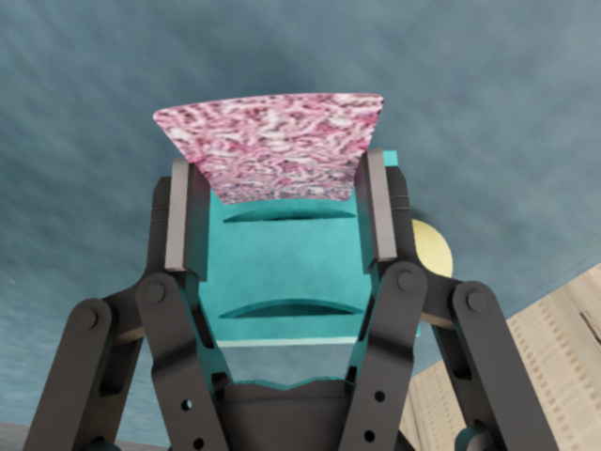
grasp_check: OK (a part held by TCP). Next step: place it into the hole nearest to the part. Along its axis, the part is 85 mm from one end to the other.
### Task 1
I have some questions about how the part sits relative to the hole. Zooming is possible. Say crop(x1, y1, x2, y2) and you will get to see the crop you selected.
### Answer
crop(150, 0, 420, 270)
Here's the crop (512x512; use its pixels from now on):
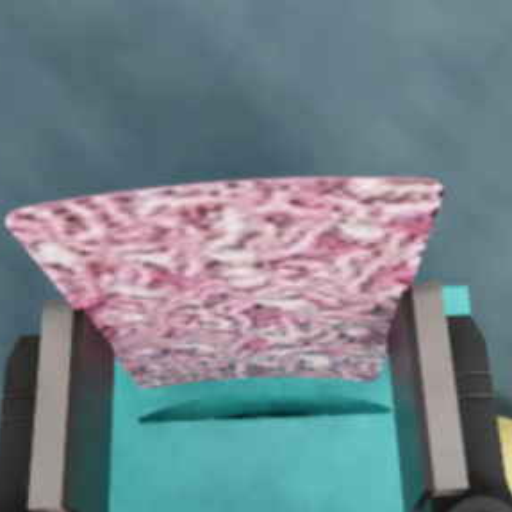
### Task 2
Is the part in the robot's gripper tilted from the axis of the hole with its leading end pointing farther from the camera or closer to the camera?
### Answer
farther
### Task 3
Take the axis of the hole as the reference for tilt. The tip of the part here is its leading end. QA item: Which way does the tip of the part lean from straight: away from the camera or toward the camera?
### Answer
The tip leans 9° away from the camera.
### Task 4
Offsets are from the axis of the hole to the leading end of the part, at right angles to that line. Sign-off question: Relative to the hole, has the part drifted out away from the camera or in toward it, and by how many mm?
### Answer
Out away from the camera, 5 mm
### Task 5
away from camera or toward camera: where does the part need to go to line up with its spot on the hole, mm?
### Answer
toward camera, 5 mm
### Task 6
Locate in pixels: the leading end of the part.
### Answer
(259, 381)
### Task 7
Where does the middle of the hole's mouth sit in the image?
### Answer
(263, 403)
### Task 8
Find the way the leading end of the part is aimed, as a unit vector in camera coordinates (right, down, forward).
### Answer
[0.02, 0.21, 0.98]
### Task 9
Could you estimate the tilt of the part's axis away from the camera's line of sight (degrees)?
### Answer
16°
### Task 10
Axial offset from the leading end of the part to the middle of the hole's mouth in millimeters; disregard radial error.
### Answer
3 mm
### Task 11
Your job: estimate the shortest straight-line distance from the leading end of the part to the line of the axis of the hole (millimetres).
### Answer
5 mm
